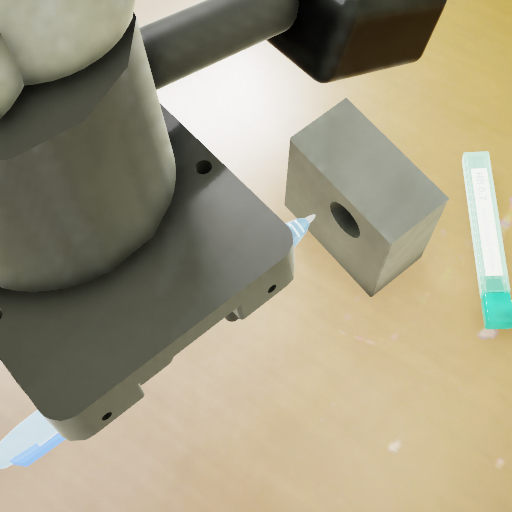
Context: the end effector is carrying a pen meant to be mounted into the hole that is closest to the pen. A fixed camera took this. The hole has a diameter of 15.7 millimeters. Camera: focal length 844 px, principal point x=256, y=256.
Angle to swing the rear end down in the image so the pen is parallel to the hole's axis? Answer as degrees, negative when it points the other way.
-1
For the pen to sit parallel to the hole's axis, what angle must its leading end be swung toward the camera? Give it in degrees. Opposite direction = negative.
0
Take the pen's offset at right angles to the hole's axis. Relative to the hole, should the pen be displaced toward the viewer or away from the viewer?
Away from the viewer
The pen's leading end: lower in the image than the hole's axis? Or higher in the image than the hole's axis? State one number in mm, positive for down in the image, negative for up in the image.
-7.8
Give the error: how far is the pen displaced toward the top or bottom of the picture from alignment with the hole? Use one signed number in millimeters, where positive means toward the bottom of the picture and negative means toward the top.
-7.8 mm
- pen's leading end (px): x=314, y=215
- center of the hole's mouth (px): x=344, y=219
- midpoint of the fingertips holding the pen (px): x=142, y=358
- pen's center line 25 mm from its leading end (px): x=260, y=256
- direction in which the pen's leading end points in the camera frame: [0.77, -0.59, 0.25]
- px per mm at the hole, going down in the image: 2.8
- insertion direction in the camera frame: [0.77, -0.58, 0.26]
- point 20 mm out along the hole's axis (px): x=302, y=252
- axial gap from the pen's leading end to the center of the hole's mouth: 8.5 mm
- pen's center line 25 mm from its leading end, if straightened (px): x=260, y=256
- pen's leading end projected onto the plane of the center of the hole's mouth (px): x=332, y=201
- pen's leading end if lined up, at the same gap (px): x=327, y=233
